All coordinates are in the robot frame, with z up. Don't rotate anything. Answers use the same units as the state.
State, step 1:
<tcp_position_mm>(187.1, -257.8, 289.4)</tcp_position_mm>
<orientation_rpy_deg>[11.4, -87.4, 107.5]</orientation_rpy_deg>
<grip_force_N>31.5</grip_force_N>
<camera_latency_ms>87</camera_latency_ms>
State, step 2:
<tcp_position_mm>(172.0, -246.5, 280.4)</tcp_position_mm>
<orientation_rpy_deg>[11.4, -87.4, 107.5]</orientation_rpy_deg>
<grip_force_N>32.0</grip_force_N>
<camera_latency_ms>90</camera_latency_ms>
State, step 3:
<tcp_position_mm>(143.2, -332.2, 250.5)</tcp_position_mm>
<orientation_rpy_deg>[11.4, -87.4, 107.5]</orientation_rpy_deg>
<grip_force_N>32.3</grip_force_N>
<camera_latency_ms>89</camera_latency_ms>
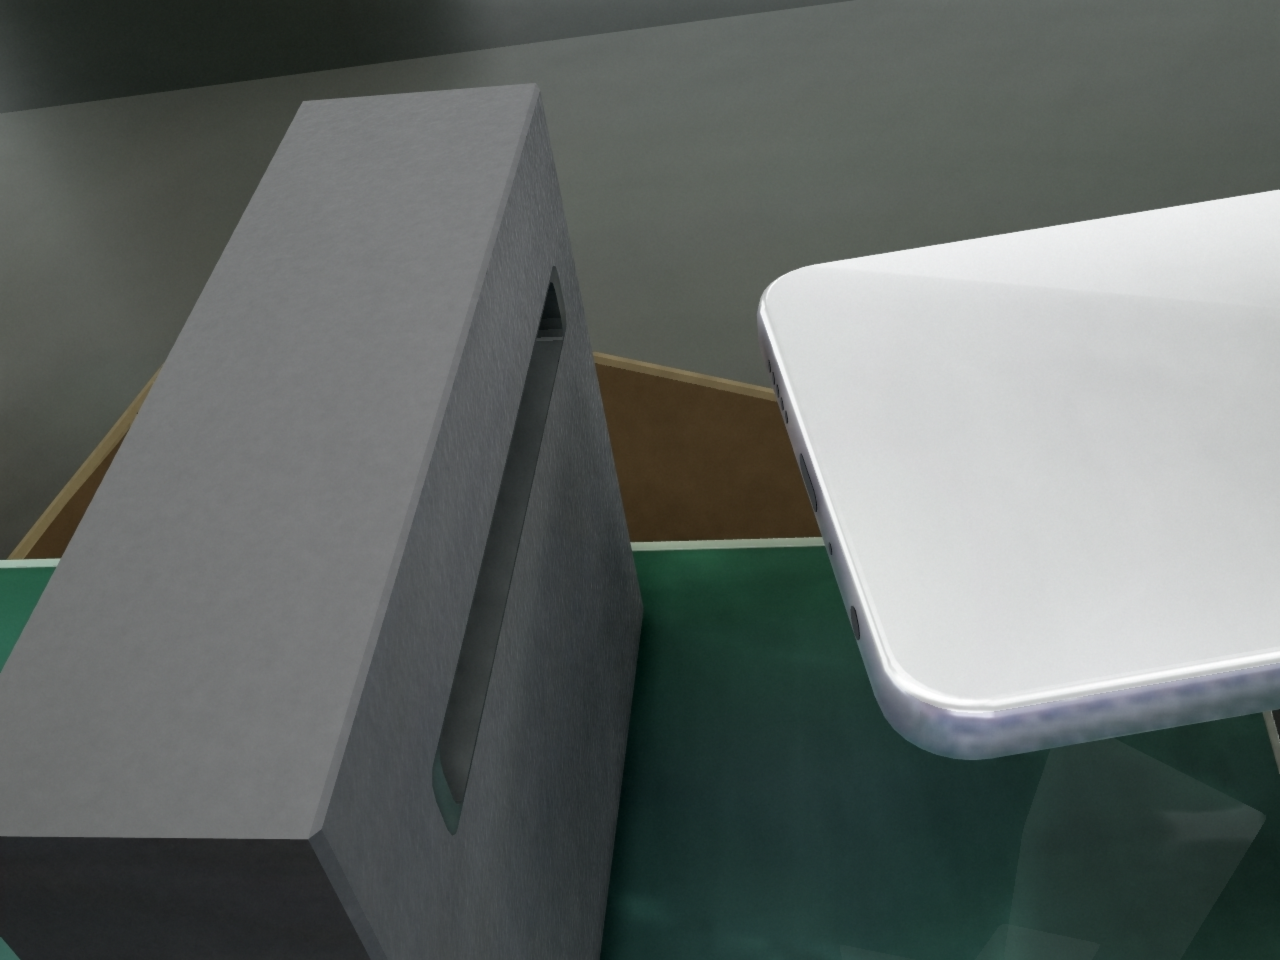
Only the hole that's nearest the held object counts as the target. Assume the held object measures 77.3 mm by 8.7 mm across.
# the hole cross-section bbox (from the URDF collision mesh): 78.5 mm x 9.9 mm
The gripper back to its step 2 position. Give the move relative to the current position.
(28.8, 85.7, 29.9)
